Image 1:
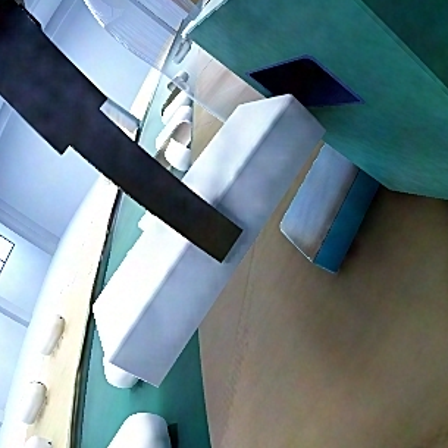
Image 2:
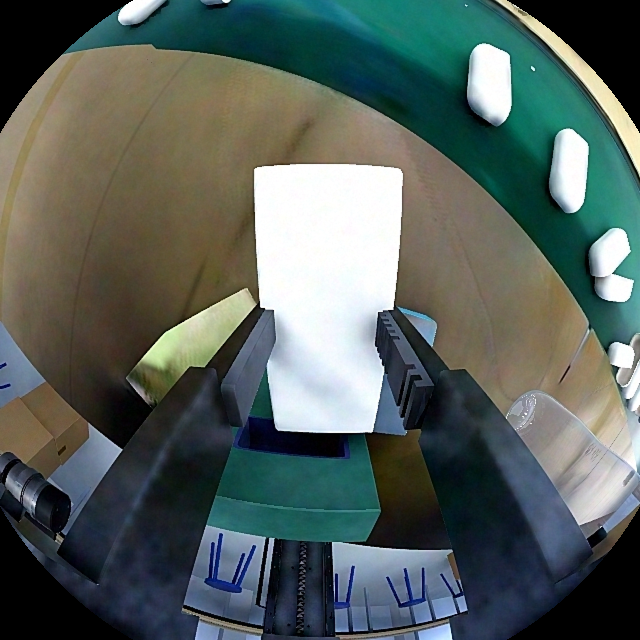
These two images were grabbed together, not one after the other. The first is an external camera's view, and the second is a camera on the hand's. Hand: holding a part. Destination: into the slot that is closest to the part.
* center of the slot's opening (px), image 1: x=297, y=86
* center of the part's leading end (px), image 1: x=279, y=114
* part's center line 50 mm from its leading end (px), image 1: x=203, y=220
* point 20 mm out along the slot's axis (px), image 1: x=269, y=133
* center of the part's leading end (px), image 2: x=324, y=419
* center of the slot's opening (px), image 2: x=292, y=437
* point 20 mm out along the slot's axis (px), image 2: x=293, y=403
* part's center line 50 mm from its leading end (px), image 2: x=325, y=323
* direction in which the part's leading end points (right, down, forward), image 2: [0.00, 0.92, 0.38]
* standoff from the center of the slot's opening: 8.2 mm
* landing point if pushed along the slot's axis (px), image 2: x=322, y=432
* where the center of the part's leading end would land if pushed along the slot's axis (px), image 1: x=289, y=96
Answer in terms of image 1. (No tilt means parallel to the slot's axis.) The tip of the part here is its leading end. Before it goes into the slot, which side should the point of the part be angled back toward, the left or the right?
It should be angled back toward the left.
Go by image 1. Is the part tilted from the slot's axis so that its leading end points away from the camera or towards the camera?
away
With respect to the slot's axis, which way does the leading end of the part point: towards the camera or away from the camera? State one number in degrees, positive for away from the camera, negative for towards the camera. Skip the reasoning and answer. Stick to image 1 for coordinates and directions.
7
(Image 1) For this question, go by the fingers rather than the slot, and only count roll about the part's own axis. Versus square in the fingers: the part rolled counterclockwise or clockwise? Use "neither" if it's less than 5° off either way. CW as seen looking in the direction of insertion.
neither
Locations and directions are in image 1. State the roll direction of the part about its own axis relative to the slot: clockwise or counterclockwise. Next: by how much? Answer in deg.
clockwise, 1°
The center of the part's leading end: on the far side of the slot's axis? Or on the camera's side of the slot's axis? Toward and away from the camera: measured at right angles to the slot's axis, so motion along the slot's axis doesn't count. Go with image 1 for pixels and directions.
far side
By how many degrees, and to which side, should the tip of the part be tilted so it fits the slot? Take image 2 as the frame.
5° to the left
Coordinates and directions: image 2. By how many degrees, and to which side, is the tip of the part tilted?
5° to the right
